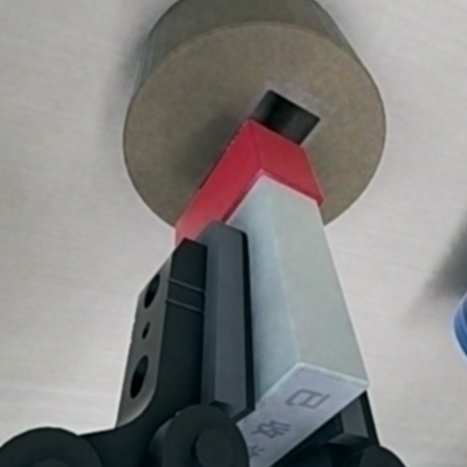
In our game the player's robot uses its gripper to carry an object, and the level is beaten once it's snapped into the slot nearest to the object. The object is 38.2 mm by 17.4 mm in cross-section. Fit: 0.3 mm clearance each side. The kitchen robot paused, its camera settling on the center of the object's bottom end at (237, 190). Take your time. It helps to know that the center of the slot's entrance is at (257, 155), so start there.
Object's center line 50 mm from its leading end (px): (260, 350)
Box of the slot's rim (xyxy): [198, 88, 321, 211]
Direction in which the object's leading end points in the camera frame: [-0.11, -0.61, 0.79]
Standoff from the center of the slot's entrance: 17 mm
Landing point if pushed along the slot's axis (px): (233, 154)
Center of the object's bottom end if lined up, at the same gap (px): (263, 191)
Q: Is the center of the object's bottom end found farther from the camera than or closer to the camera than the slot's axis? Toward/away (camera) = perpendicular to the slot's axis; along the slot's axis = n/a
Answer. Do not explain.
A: Closer
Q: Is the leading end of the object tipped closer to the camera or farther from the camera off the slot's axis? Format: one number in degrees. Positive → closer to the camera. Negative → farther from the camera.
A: -2.2
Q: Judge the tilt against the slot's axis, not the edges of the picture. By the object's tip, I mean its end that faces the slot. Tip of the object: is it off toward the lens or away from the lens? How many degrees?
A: Away from the lens, 2.2°
